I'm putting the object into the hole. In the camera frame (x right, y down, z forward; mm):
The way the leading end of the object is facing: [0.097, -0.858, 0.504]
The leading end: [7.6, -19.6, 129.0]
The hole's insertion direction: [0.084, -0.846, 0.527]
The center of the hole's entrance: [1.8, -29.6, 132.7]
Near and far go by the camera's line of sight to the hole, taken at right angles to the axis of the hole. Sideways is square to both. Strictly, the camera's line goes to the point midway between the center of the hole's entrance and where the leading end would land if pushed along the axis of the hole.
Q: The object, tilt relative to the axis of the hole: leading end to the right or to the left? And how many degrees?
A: right, 1°

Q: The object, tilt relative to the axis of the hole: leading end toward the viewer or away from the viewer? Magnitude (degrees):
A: toward, 2°

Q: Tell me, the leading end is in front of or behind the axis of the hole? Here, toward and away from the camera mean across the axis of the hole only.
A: behind

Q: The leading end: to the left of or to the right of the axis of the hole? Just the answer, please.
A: right
